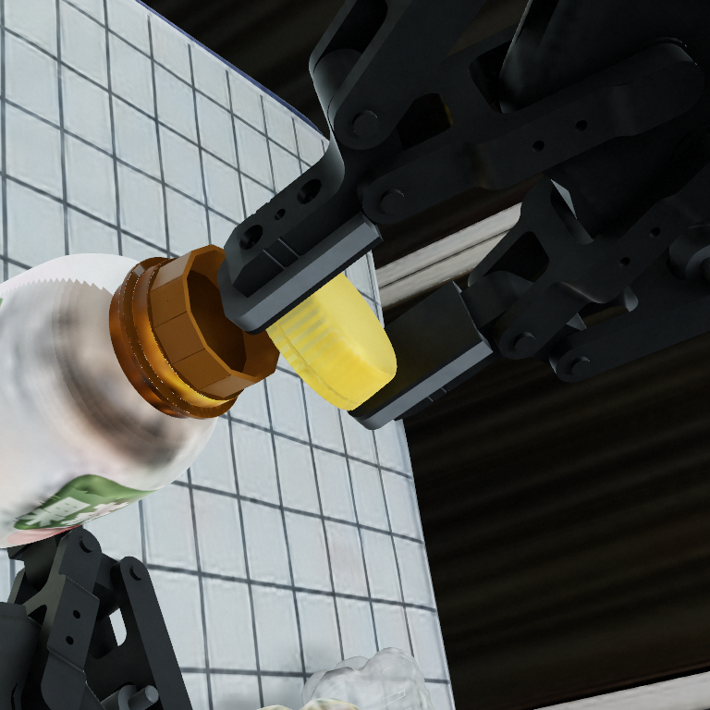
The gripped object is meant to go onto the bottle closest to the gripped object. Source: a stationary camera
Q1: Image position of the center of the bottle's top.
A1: [234, 312]

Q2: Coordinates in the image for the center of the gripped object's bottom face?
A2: [304, 341]

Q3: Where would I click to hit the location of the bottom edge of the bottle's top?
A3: [266, 379]

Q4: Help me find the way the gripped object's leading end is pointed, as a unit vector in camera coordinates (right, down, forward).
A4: [-0.78, 0.57, 0.26]

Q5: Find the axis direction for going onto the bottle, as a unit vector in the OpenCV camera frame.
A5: [-0.81, 0.35, 0.47]

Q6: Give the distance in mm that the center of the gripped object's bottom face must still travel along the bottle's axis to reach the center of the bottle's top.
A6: 6.7 mm

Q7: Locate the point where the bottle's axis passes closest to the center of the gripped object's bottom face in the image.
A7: [256, 301]

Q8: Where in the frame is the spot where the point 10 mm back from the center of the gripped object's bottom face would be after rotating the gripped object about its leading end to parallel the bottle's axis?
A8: [338, 326]

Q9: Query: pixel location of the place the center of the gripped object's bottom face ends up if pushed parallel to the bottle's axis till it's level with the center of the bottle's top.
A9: [282, 351]

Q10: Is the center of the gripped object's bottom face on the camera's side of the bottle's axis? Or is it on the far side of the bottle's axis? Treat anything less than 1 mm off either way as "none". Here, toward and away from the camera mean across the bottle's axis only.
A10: far side

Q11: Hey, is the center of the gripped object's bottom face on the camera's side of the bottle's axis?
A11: no

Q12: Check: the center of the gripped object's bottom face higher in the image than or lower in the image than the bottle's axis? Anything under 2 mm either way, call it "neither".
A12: lower

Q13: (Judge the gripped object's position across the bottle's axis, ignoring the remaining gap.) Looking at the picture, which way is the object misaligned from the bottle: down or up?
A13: Down

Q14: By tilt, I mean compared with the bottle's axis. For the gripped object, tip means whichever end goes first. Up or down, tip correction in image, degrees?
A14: Up 12°

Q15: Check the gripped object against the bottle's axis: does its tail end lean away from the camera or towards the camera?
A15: away

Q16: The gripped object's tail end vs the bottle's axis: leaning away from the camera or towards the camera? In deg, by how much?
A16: away, 14°
